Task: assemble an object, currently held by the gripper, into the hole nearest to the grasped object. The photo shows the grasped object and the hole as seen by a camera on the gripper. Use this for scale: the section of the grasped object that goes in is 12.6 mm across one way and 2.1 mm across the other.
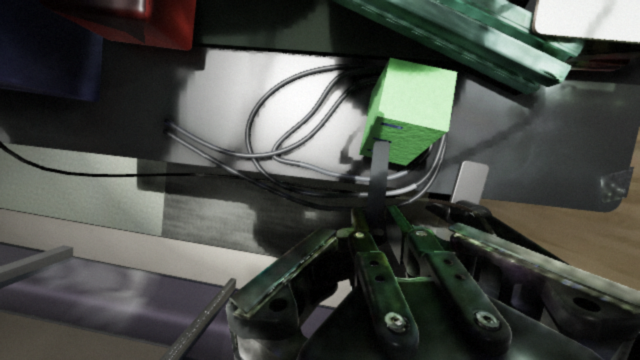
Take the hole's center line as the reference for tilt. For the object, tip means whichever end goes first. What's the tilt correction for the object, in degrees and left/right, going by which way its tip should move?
5° right

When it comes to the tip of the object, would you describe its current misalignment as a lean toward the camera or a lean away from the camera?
Away

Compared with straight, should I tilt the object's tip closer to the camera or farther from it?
Closer to the camera.

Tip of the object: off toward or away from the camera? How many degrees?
Away, 8°
